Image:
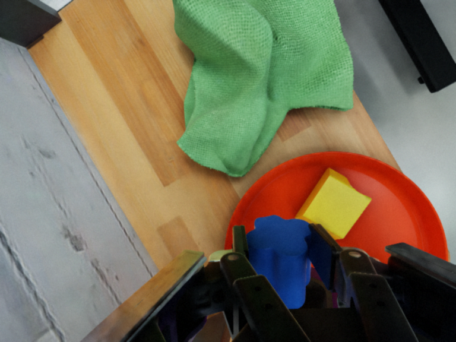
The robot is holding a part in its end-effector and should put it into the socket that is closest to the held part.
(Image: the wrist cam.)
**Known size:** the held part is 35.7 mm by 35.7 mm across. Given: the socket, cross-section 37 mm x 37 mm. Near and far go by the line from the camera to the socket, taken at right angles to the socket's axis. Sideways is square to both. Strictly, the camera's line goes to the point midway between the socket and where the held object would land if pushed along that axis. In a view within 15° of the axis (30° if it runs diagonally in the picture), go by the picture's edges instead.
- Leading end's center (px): x=279, y=283
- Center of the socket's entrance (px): x=297, y=293
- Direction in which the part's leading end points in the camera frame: [0.08, 0.91, 0.41]
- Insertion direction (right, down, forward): [-0.13, 0.95, 0.28]
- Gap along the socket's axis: 5.8 mm
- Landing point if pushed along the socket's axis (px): x=277, y=290

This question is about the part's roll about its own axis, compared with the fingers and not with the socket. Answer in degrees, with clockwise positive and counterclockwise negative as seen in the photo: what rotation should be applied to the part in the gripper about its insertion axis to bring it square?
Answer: -26°

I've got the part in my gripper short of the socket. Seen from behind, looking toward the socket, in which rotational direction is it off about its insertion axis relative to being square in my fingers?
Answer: Clockwise

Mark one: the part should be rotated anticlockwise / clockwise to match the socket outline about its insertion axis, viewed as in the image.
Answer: anticlockwise

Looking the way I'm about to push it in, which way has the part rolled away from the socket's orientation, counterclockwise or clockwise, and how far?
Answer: Clockwise, 8°.

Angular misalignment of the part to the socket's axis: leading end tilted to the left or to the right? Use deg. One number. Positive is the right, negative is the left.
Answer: 9

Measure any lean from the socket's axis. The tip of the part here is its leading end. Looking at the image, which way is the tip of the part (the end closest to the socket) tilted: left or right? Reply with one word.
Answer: right

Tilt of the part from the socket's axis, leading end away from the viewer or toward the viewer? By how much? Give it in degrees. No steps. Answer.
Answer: Away, 12°

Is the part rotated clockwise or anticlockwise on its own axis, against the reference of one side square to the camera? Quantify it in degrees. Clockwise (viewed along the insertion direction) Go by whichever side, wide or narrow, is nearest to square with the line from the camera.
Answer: Clockwise, 16°
